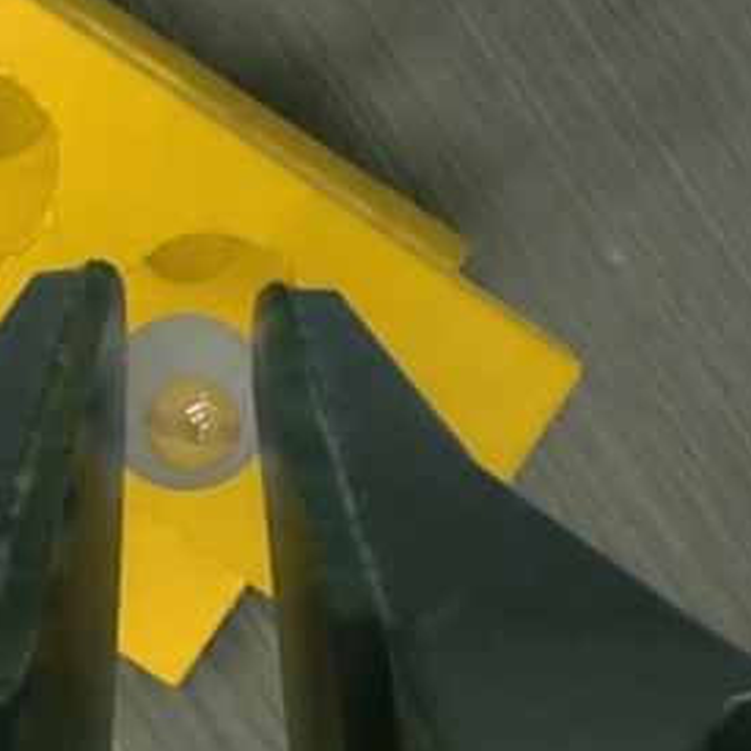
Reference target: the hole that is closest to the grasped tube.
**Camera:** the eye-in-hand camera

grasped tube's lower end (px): [193, 425]
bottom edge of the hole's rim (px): [211, 442]
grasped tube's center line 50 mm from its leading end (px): [189, 411]
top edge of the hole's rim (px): [211, 233]
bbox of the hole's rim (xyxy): [106, 234, 315, 441]
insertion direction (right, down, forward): [-0.04, -0.02, 1.00]
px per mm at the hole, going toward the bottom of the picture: 9.6
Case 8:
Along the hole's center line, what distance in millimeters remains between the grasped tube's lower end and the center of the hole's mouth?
Hard to tell from nearly end-on: roughly 0 to 21 mm. A side view would help.
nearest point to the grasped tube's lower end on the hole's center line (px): [212, 342]
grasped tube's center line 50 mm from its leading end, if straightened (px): [216, 575]
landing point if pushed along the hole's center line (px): [192, 420]
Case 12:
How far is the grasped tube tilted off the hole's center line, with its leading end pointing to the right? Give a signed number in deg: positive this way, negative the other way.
2.3
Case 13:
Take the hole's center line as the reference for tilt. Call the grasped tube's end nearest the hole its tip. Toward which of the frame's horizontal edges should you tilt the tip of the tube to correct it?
Toward the top edge
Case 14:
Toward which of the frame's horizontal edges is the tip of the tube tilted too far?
Toward the bottom edge
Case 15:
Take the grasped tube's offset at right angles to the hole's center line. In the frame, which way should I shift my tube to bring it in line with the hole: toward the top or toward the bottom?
top
